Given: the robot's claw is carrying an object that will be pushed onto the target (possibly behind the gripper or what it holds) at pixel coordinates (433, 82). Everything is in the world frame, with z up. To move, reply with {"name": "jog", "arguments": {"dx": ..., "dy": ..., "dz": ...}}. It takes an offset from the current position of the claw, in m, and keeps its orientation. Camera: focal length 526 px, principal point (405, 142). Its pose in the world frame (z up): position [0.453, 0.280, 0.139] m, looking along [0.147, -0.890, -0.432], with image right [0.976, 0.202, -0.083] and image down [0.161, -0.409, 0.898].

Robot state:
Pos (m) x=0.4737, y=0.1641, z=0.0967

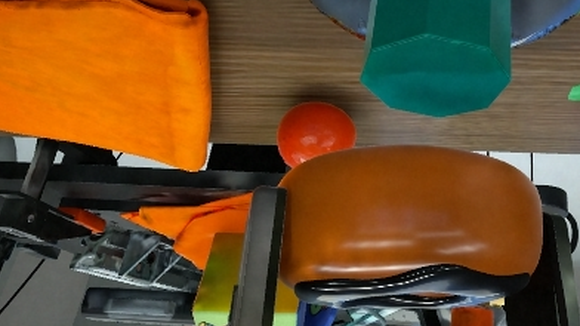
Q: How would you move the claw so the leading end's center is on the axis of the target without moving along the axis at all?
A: {"name": "jog", "arguments": {"dx": 0.0045, "dy": 0.0003, "dz": 0.0000}}

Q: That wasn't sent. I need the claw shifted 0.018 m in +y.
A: {"name": "jog", "arguments": {"dx": 0.0000, "dy": 0.0180, "dz": 0.0000}}
